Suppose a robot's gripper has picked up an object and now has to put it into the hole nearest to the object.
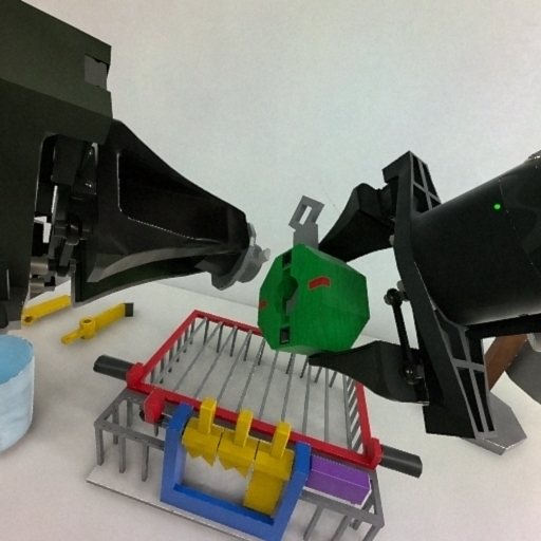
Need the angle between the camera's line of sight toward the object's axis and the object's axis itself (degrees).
63°
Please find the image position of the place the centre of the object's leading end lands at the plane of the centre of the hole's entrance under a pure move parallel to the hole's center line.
(292, 278)
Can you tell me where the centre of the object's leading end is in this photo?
(252, 265)
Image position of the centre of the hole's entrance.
(286, 294)
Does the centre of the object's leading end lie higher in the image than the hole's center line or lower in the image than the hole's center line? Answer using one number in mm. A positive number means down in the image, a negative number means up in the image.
-11.1
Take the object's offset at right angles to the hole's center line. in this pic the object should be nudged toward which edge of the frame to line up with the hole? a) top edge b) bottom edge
b
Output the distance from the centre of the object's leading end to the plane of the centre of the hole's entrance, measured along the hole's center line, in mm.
30.1 mm
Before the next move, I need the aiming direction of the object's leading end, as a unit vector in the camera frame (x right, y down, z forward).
[0.77, 0.38, 0.52]
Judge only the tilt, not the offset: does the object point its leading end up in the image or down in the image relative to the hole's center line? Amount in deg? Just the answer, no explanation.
down, 7°
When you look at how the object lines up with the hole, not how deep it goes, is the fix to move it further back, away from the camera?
Yes
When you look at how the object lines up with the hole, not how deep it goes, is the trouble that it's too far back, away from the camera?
No
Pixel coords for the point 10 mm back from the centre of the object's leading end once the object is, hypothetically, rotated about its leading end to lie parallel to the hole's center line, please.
(237, 260)
